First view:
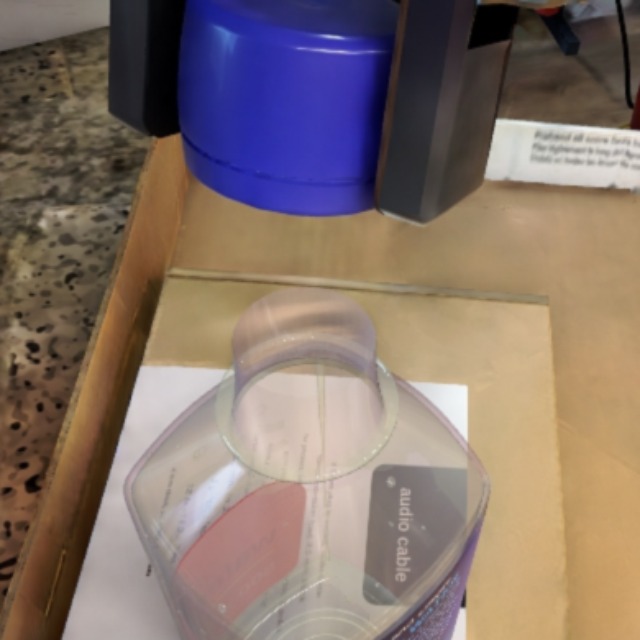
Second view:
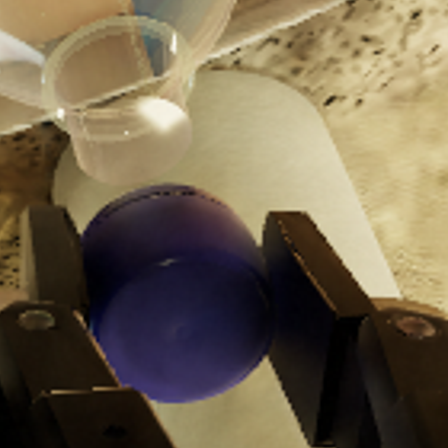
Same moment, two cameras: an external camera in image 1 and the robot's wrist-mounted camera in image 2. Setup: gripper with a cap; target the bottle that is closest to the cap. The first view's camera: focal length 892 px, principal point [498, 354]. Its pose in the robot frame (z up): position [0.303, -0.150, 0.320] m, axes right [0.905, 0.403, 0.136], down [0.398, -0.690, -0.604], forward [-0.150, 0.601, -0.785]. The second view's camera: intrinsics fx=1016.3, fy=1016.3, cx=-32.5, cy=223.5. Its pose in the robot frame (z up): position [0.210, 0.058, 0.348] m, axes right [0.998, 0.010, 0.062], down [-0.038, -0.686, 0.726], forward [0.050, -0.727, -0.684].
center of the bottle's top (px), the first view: [304, 338]
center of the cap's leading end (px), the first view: [299, 168]
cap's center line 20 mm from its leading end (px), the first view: [310, 17]
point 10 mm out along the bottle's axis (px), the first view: [302, 298]
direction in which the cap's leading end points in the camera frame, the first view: [-0.19, 0.82, 0.55]
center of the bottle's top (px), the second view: [133, 143]
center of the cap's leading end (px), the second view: [161, 259]
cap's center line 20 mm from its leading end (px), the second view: [181, 326]
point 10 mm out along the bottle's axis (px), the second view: [142, 179]
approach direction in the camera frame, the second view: [-0.06, -0.73, 0.68]
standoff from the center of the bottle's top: 32.8 mm
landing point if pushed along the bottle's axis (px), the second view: [128, 131]
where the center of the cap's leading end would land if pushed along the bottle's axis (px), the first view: [307, 321]
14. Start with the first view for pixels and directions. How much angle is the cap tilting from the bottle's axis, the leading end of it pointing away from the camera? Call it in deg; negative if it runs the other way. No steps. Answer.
-17
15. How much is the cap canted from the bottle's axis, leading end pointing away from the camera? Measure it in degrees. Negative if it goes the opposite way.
-17
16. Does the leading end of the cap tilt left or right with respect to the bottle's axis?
left
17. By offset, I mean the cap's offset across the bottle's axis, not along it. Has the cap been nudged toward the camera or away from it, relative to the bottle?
Away from it
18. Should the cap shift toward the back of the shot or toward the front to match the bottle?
Toward the front
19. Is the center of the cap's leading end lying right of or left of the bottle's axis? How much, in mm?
right, 0.6 mm
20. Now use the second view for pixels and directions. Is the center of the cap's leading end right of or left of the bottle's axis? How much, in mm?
left, 0.4 mm
